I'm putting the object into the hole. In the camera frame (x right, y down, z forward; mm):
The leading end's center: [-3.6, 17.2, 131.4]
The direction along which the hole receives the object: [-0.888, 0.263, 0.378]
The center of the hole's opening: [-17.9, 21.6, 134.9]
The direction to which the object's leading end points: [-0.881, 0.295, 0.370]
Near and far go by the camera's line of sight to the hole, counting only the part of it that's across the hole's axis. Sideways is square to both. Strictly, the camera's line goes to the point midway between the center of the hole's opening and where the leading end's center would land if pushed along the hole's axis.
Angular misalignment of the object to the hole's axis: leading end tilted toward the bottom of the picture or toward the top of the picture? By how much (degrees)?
down, 2 degrees
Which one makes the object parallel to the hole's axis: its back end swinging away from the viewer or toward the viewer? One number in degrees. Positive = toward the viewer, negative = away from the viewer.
0
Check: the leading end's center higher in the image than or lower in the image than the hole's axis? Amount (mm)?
0 mm
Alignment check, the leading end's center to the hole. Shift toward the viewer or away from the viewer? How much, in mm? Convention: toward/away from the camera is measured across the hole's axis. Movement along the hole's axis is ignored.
toward, 2 mm
